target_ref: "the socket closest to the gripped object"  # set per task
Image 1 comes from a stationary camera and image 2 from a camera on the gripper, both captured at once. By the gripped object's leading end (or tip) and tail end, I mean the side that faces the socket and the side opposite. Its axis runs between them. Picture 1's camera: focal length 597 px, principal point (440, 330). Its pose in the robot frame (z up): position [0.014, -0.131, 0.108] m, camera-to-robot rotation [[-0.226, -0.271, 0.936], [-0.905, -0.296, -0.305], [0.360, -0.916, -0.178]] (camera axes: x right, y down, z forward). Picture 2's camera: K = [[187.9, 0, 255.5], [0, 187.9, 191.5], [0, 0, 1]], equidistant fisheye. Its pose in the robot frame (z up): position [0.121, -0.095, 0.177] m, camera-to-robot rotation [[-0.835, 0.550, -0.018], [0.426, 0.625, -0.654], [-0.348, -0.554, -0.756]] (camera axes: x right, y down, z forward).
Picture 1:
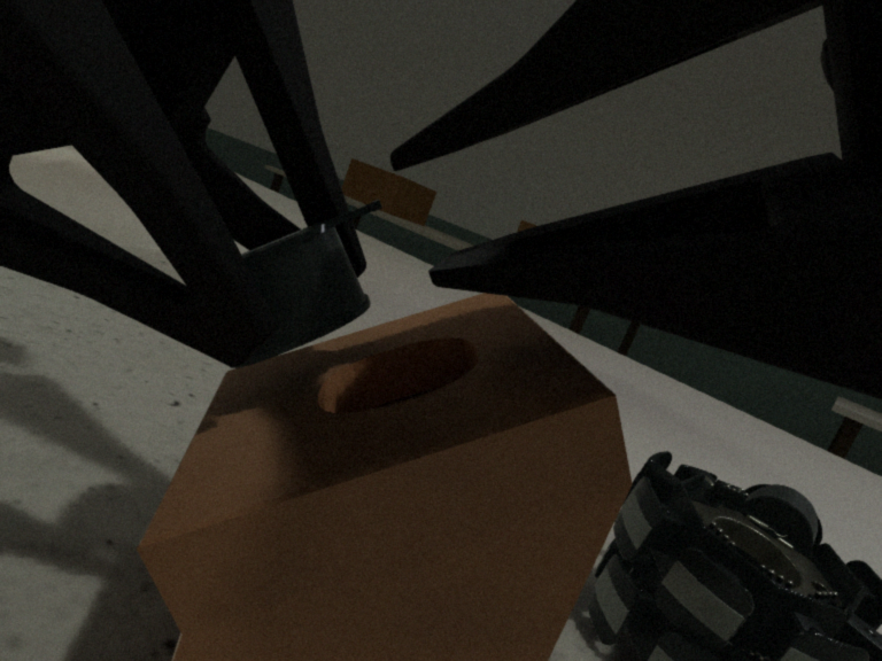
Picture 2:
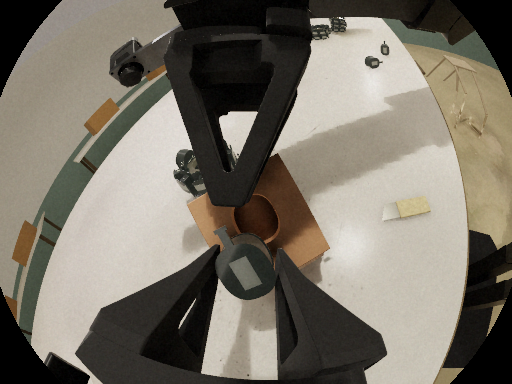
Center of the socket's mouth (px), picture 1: (397, 372)
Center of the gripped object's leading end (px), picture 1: (301, 332)
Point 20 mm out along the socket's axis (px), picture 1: (369, 281)
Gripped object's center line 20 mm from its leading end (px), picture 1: (261, 248)
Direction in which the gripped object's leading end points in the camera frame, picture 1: [0.36, 0.89, 0.27]
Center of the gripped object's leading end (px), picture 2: (248, 258)
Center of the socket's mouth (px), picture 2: (255, 220)
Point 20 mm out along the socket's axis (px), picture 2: (254, 223)
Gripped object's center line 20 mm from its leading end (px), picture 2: (245, 273)
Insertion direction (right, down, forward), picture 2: [0.02, 0.07, 1.00]
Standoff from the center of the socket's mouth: 10 mm
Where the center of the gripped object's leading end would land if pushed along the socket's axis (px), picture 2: (249, 254)
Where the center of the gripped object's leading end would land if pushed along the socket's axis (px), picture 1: (316, 371)

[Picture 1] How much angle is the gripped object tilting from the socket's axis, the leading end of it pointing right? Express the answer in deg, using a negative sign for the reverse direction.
5.6

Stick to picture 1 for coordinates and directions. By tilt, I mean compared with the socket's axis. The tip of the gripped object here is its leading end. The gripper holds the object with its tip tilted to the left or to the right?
The tip is tilted to the right.

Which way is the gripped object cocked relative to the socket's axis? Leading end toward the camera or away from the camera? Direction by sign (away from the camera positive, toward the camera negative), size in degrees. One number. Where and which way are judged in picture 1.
-4.3

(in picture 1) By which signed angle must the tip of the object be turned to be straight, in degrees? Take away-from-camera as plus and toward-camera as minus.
+4.3°

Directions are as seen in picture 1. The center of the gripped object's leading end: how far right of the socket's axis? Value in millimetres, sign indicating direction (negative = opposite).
-16

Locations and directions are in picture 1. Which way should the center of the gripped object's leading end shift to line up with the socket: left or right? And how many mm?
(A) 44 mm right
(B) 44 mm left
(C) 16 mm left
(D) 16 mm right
D

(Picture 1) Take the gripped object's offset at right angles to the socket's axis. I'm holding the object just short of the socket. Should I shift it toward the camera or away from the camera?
I should shift it toward the camera.

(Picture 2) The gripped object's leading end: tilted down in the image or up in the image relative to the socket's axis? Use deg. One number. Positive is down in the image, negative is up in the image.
-7.1
